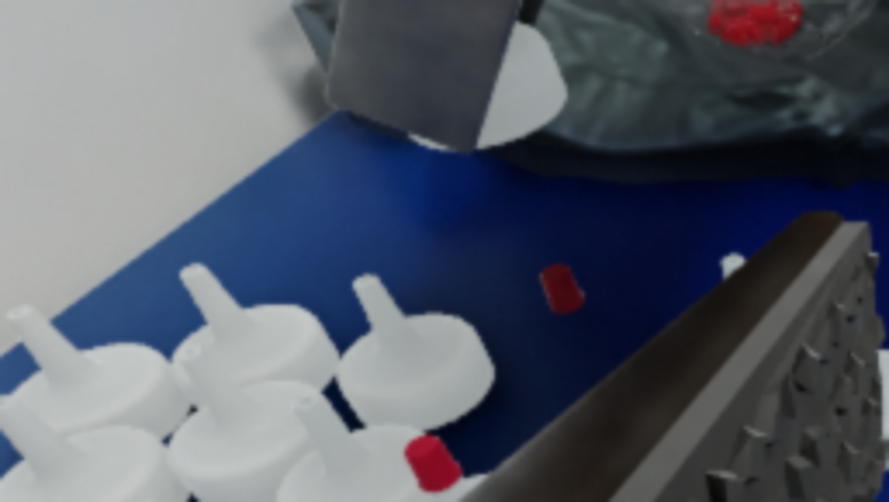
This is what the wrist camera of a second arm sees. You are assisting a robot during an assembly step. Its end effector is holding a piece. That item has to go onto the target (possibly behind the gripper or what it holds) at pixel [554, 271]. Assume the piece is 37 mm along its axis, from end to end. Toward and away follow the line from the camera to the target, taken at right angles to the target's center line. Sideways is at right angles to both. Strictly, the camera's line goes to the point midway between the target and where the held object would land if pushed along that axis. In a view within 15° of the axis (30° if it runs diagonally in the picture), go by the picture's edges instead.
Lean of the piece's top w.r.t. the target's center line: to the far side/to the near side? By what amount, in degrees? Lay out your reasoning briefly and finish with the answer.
If it were straight, the piece would be seen about 64° from end-on
It's seen about 63° from end-on
Its top leans 64 - 63 = 1° to the near side, so its lower end points to the far side
Final answer: near side, 1°

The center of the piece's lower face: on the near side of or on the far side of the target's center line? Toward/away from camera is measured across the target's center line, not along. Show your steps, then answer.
Lower end at (488, 108), target at (554, 271)
Gap along the axis ≈ 41.6 mm
Pushed straight on, it lands at (550, 257)
Its miss has a component of 14.2 px to the far side
Scale that way ≈ 2.31 px/mm
Offset = 14.2 / 2.31 = 6.1 mm
Final answer: far side

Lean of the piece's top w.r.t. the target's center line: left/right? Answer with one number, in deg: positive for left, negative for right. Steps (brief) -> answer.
Lower end at (488, 108)
10 mm back along its center line: (469, 68)
If it were straight, that would be at (471, 67)
The difference has a component of 2.1 px left
At about 5.18 px/mm, that's 2.1 / 5.18 = 0.4 mm
Its top leans asin(0.4 / 10) = 2° that way, so its lower end points right
Final answer: 2

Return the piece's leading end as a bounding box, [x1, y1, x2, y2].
[406, 70, 567, 150]

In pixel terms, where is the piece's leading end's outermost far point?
(474, 76)

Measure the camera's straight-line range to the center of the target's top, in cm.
28.8 cm
